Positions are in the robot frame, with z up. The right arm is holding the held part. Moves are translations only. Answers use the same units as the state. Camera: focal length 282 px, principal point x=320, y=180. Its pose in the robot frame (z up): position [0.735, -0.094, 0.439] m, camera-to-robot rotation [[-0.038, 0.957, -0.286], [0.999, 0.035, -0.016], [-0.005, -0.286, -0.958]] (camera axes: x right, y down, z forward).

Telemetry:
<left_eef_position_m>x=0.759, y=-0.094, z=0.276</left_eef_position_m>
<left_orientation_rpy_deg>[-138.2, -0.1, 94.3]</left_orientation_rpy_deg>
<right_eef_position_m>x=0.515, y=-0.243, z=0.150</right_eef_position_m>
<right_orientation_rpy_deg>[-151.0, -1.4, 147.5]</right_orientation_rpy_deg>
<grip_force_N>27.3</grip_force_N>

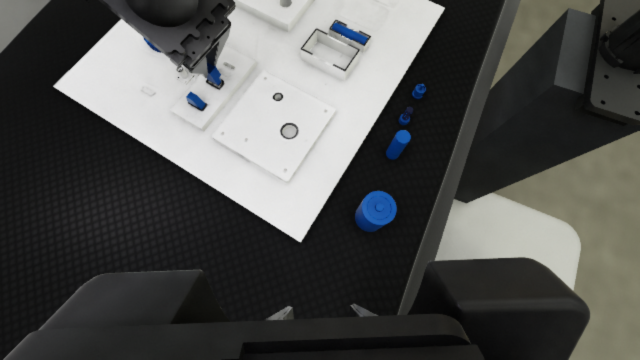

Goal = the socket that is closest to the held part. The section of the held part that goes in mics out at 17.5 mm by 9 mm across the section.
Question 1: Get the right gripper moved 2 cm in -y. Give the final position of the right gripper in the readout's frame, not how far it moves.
x=0.515, y=-0.263, z=0.150
